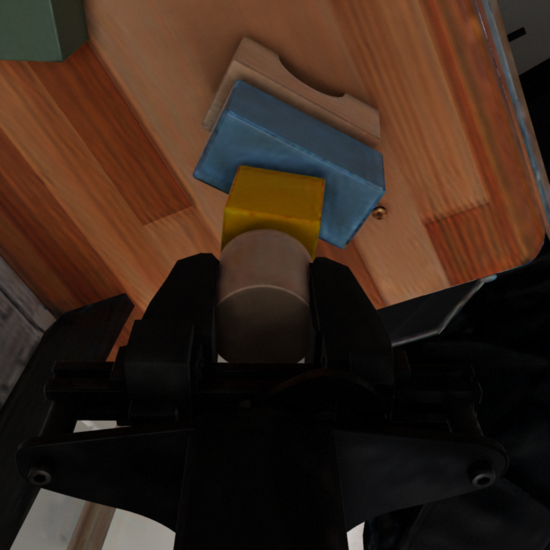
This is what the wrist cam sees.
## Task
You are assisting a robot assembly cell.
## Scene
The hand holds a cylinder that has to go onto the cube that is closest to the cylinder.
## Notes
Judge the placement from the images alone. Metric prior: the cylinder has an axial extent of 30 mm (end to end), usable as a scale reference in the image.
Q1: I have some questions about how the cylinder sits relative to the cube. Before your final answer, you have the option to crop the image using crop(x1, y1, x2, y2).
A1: crop(170, 160, 370, 360)
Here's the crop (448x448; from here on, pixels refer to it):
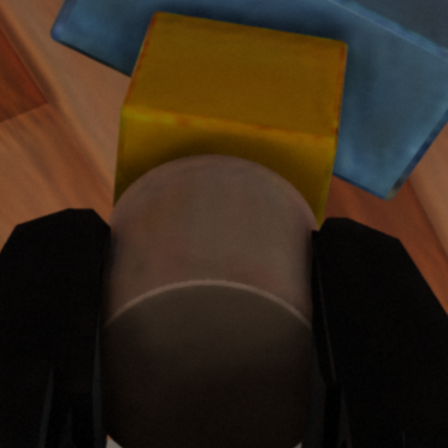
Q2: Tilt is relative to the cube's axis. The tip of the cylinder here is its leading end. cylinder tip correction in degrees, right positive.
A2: 6
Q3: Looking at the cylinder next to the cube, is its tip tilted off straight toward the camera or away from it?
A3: Its tip is tilted off away from the camera.
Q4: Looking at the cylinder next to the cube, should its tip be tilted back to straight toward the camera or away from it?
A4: Its tip should be tilted back toward the camera.
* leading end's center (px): [212, 246]
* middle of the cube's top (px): [217, 211]
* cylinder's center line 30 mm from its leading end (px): [210, 384]
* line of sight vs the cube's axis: 36°
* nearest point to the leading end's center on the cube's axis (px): [209, 245]
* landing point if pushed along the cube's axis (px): [219, 211]
